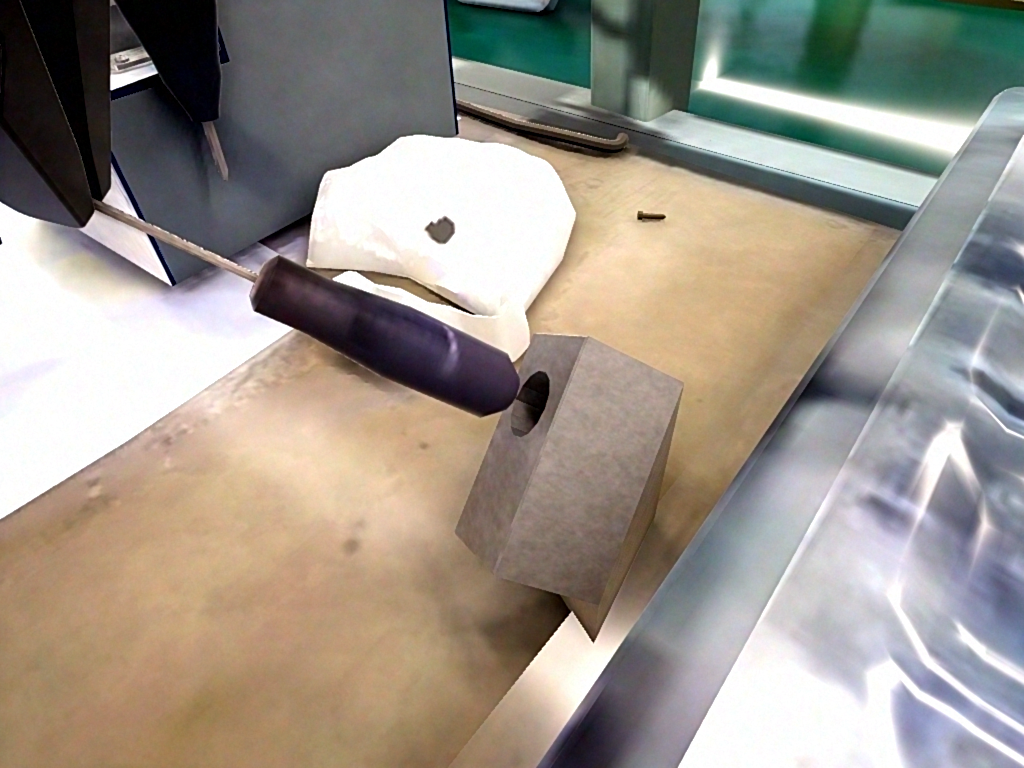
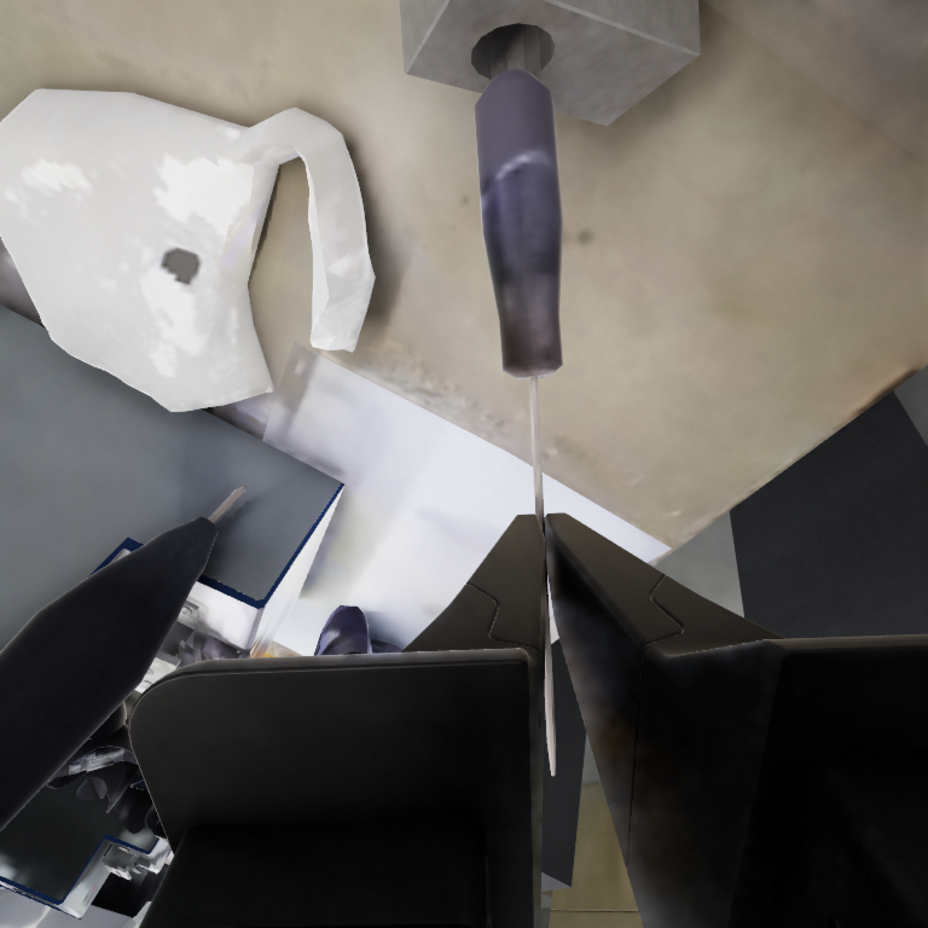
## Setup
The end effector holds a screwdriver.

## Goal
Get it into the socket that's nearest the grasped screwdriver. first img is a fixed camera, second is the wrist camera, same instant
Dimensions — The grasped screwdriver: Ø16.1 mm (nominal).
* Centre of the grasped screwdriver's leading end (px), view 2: x=512, y=86
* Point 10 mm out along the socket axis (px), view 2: x=515, y=106
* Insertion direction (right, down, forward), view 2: [-0.06, -1.00, -0.05]

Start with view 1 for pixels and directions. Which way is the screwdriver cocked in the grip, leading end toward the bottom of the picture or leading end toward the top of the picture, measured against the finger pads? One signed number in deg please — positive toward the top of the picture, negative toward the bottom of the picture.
1
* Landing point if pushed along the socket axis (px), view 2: x=510, y=54
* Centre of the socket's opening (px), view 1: x=529, y=403

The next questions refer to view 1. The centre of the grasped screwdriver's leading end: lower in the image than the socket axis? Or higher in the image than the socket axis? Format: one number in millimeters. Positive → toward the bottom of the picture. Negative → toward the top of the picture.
-0.5
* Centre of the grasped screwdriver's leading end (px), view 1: x=507, y=392
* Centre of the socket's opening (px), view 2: x=512, y=54

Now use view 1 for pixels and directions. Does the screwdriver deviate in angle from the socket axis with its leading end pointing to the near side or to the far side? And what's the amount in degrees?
3° to the far side
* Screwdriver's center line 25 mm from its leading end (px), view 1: x=410, y=348
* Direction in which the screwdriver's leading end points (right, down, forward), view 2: [-0.07, -1.00, 0.01]
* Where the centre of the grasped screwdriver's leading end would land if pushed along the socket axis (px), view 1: x=530, y=401

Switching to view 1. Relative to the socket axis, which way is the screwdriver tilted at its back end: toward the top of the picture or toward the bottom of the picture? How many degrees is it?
1° up
